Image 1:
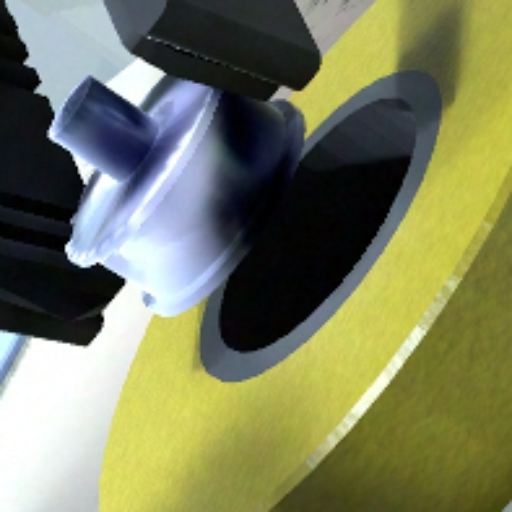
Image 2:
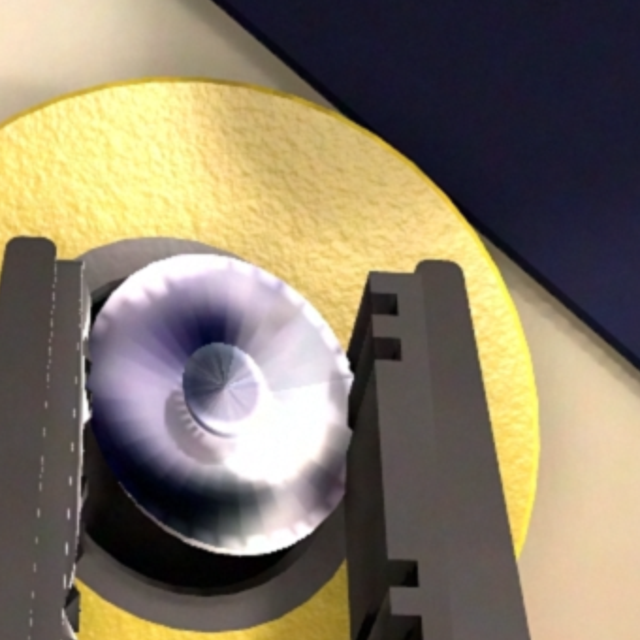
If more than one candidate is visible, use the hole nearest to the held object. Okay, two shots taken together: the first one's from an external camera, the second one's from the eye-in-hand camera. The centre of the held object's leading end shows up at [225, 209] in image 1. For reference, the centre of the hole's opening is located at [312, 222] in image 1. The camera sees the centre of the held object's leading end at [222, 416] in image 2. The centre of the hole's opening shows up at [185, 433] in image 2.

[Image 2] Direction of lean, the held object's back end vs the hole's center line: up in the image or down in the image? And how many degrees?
1° up

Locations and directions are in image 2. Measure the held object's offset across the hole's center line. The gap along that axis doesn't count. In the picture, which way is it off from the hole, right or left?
right

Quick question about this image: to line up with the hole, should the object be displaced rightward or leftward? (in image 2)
It should be displaced leftward.

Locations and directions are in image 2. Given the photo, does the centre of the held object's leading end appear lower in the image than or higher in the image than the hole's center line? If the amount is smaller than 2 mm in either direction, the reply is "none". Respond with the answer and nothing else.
none

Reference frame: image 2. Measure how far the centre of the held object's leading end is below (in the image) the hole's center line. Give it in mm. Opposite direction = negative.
-1.4

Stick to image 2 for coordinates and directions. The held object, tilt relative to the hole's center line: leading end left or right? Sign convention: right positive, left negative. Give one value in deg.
0

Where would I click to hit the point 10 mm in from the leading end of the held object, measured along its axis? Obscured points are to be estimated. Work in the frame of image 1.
[126, 145]

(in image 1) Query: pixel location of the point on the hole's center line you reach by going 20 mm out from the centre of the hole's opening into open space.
[119, 92]

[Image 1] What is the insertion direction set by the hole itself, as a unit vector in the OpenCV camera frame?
[0.78, 0.53, 0.32]

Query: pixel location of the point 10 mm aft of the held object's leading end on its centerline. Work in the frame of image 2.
[230, 409]

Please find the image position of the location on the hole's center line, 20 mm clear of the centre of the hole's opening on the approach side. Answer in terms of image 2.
[194, 428]

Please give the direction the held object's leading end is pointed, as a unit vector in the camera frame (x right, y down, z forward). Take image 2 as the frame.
[-0.10, 0.08, 0.99]

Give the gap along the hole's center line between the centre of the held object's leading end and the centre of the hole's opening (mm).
7.1

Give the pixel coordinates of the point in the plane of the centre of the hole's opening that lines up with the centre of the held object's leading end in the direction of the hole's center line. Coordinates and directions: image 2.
[217, 418]

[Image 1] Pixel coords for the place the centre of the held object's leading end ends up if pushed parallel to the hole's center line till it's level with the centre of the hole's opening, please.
[292, 253]
